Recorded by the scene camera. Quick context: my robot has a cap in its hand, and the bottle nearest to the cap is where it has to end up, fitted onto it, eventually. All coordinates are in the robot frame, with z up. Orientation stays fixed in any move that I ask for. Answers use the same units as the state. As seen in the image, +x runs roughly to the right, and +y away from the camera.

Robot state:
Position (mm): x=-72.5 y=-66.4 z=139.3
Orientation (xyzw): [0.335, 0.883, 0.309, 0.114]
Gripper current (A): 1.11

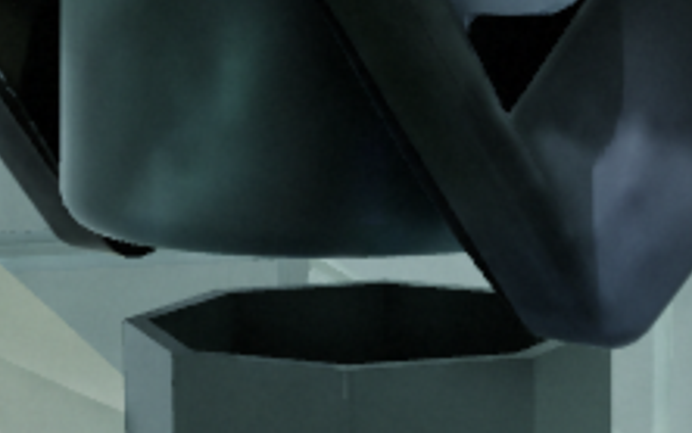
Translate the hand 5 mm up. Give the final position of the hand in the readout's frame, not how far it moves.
x=-72.5 y=-66.4 z=144.3
